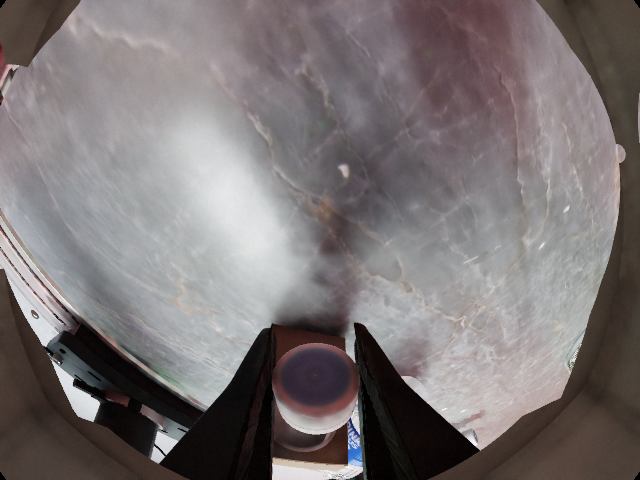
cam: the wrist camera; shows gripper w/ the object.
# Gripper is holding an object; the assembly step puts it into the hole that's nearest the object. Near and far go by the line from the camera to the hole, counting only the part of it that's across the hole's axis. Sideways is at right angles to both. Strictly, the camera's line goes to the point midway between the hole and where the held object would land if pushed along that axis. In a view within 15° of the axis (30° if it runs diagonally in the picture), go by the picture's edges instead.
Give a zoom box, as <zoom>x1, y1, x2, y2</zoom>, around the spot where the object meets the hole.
<zoom>230, 320, 390, 480</zoom>
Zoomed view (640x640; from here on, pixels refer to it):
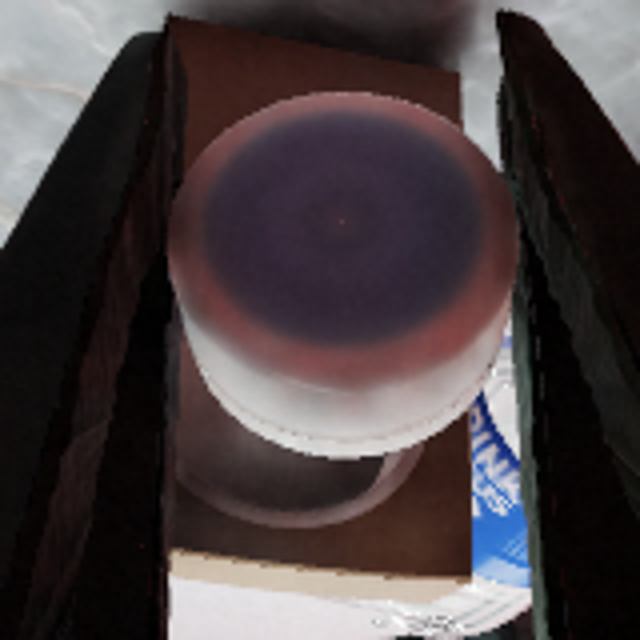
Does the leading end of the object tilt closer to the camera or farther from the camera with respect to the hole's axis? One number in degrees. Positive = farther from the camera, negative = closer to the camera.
8
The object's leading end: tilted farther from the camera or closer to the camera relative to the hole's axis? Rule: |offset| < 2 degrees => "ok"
farther
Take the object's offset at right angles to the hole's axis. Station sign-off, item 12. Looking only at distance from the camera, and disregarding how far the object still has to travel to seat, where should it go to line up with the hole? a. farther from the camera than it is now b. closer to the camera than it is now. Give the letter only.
a
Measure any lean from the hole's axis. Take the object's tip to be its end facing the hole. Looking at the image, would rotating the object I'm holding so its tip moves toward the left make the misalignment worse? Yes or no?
No
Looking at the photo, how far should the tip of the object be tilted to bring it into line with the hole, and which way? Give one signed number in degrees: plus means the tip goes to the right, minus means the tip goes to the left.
-13°
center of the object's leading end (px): [346, 314]
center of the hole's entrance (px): [286, 389]
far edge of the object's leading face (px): [411, 198]
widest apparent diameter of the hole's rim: 267 px
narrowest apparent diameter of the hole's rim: 231 px
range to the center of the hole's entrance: 13.5 cm
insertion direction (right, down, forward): [-0.26, 0.82, 0.51]
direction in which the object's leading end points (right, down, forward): [0.01, 0.84, 0.54]
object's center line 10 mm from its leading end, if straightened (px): [374, 270]
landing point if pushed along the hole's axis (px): [287, 405]
